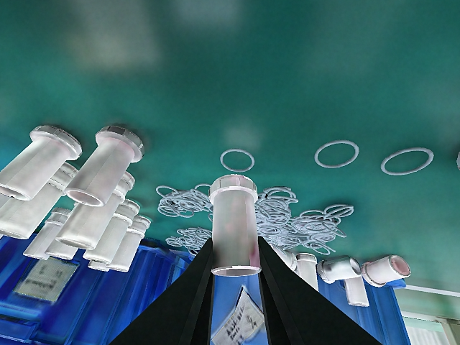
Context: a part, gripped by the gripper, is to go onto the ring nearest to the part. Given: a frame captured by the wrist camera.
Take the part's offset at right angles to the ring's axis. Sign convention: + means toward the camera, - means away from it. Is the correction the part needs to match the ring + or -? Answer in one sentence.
The correction is +.
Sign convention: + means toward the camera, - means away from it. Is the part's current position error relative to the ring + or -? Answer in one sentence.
The error is -.
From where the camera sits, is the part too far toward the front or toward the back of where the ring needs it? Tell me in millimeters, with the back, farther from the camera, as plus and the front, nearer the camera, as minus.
+1.7 mm
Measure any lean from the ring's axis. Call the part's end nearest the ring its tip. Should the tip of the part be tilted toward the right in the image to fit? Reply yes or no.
yes
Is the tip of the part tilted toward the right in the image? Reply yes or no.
no
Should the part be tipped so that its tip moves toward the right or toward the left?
Its tip should move toward the right.
